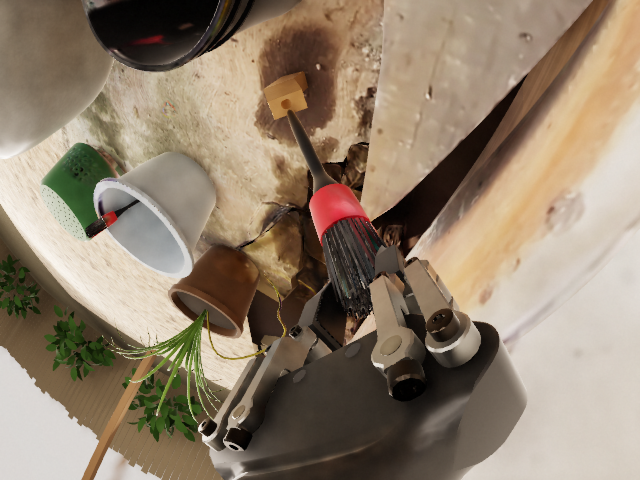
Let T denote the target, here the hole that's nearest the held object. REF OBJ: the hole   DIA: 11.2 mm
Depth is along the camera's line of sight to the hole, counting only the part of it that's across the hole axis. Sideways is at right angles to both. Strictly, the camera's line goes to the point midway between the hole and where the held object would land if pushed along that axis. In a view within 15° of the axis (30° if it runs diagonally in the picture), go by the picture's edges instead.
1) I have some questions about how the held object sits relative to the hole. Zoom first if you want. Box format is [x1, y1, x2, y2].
[230, 50, 330, 150]
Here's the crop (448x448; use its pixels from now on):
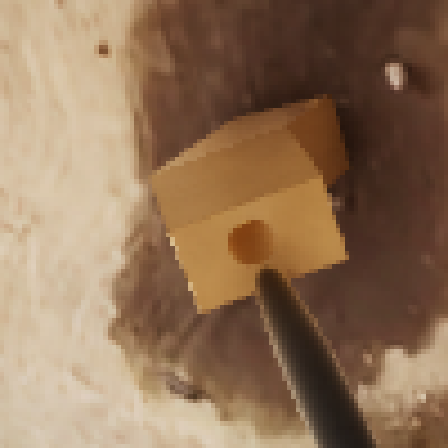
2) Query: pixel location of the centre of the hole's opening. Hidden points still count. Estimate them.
[252, 242]
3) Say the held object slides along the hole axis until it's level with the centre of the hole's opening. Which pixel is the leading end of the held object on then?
[263, 268]
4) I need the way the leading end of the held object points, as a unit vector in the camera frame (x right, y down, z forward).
[-0.27, -0.74, 0.62]
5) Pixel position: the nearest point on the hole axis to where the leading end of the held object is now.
[255, 247]
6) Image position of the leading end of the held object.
[265, 273]
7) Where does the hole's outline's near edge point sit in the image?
[242, 222]
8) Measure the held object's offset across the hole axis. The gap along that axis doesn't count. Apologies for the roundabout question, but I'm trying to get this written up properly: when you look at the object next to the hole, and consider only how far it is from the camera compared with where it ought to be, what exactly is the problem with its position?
It's too far from the camera
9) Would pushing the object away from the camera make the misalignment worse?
Yes
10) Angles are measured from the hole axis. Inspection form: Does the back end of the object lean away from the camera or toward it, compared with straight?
The back end leans 4° away from the camera.
